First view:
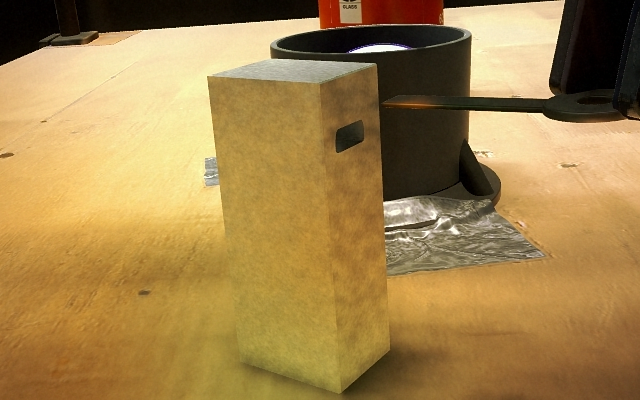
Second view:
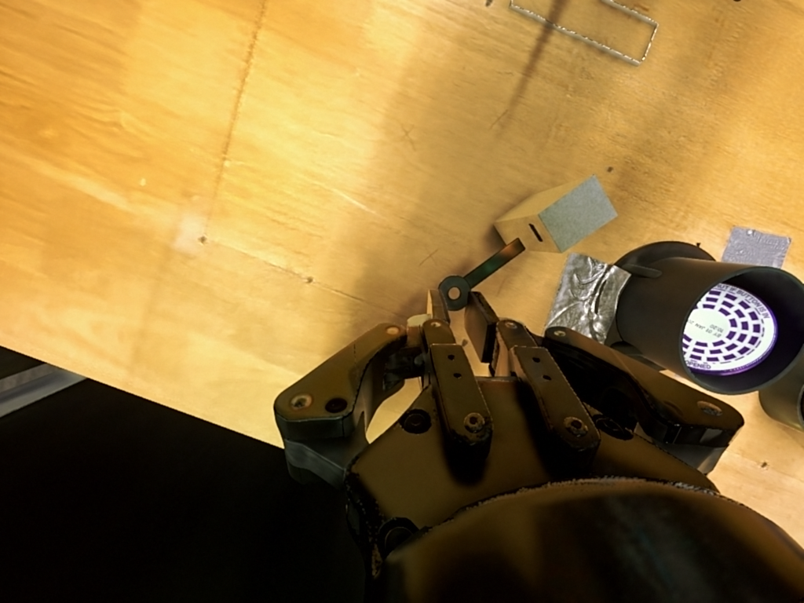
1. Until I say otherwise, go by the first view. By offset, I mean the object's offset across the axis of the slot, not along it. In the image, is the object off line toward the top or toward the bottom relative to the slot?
Toward the top
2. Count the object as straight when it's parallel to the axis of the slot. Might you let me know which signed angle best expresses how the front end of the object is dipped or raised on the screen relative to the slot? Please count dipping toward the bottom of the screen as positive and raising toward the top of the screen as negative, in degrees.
+3°
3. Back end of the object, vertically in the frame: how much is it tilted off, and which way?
3°, up
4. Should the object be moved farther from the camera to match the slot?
Yes
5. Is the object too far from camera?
No
